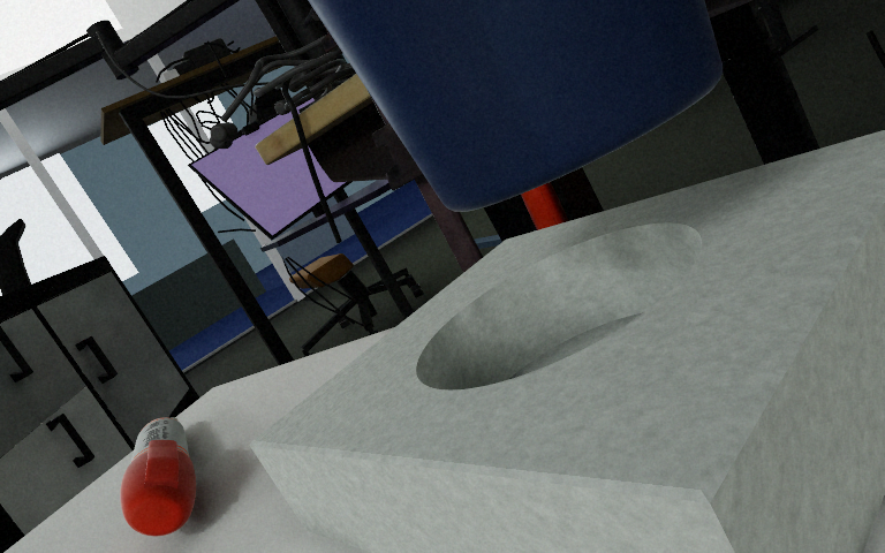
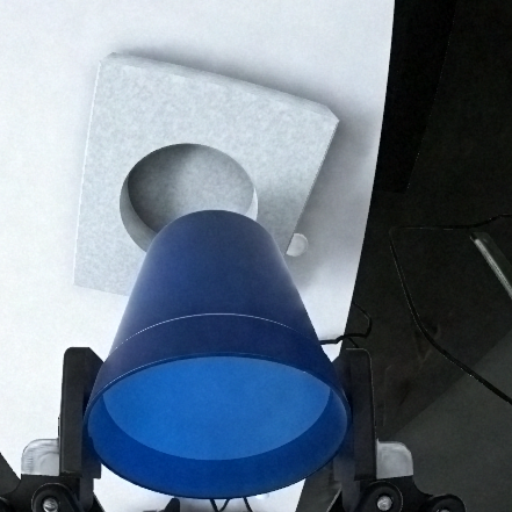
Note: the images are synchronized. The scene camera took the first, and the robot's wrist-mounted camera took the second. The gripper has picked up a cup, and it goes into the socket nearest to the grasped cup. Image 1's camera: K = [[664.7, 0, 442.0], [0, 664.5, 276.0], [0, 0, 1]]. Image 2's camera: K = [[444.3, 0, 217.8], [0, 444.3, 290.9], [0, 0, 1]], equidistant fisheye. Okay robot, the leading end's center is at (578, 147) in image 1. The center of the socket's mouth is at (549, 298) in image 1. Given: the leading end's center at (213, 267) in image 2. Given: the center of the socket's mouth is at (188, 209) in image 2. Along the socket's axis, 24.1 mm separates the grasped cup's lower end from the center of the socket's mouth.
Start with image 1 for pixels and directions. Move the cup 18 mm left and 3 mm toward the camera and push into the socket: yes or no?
Yes. It's already straight, so go ahead.
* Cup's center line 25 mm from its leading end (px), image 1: (522, 27)
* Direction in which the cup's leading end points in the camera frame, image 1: [0.46, 0.86, 0.20]
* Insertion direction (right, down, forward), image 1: [0.48, 0.85, 0.20]
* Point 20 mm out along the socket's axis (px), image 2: (185, 231)
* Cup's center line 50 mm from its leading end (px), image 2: (215, 355)
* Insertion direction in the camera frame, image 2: [0.00, -0.62, 0.79]
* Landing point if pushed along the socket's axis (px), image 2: (213, 237)
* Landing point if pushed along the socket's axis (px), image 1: (631, 253)
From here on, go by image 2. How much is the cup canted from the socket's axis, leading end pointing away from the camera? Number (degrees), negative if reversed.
-1
